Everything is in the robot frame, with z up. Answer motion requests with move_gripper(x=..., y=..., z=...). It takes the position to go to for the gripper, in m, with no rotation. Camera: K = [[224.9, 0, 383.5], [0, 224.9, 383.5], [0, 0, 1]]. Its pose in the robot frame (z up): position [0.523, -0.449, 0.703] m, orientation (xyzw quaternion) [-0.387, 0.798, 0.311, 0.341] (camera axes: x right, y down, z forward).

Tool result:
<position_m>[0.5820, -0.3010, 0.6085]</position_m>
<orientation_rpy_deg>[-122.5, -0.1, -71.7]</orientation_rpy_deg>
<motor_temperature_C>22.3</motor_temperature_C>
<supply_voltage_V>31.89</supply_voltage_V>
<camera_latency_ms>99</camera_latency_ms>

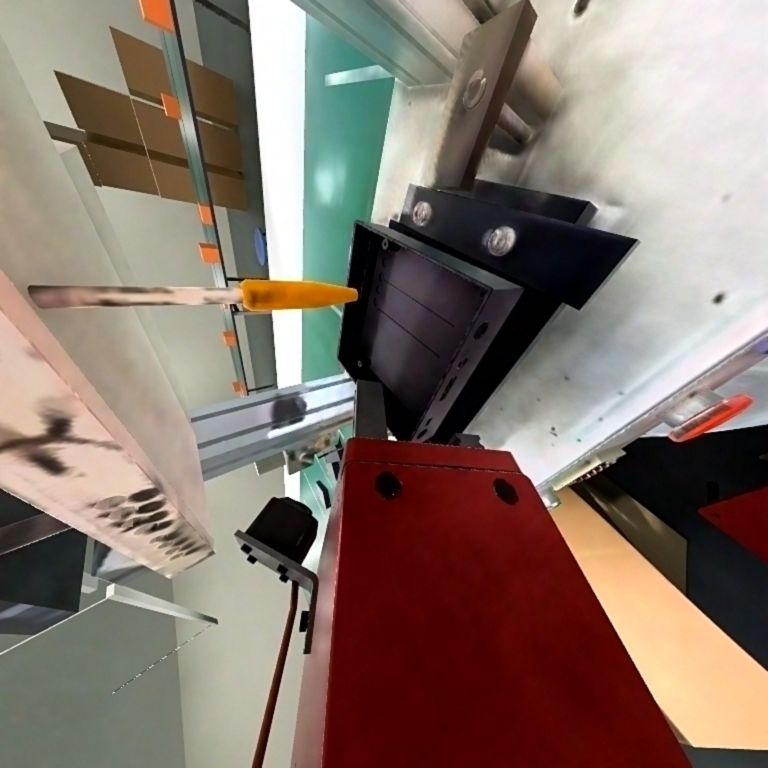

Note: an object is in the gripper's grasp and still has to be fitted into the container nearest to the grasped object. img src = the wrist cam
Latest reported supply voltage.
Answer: 31.89 V

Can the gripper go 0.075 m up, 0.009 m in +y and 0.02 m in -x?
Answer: move_gripper(x=0.5620, y=-0.2920, z=0.6835)

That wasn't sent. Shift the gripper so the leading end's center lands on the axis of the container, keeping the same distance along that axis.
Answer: move_gripper(x=0.5868, y=-0.2963, z=0.6085)
